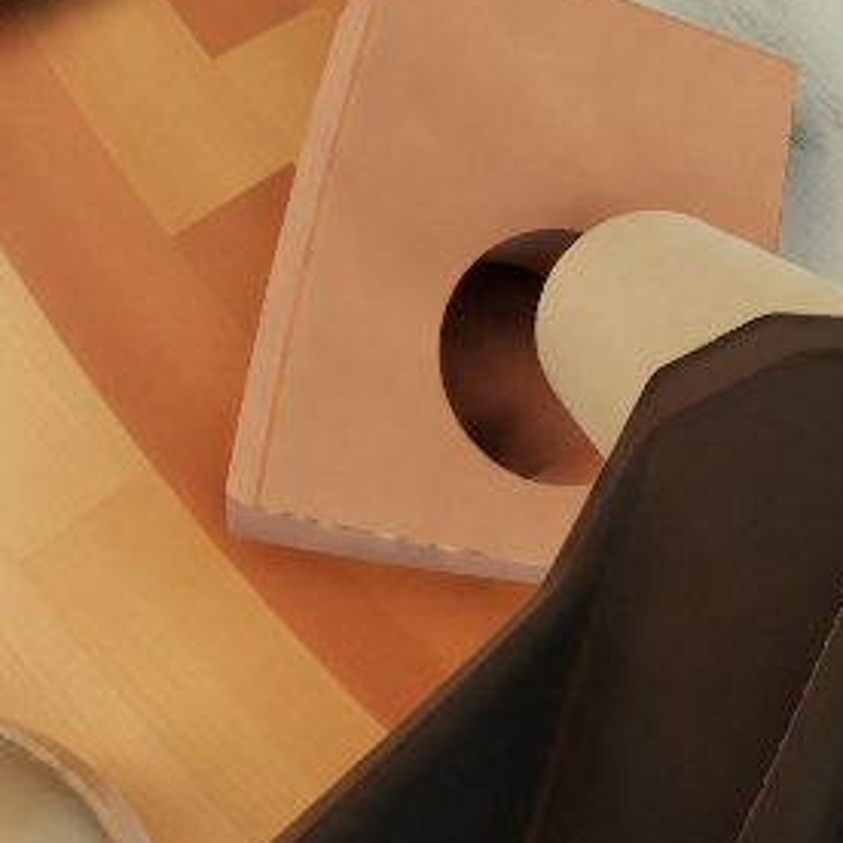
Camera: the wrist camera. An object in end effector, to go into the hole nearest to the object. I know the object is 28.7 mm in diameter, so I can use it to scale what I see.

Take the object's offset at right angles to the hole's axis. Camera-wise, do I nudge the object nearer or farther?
nearer

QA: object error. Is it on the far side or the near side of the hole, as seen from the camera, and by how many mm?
Far side, 8.1 mm

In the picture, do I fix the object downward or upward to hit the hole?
Fix it downward in the picture.

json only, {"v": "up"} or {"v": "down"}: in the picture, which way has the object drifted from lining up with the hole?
{"v": "up"}

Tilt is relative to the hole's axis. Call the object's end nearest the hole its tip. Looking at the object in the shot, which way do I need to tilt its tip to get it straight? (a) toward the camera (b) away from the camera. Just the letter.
a

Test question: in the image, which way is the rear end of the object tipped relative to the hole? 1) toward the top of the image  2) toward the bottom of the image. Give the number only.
2

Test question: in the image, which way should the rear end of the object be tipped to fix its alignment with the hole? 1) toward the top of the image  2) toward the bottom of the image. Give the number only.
1

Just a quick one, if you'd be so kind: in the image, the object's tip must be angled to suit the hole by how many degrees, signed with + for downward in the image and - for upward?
+18°
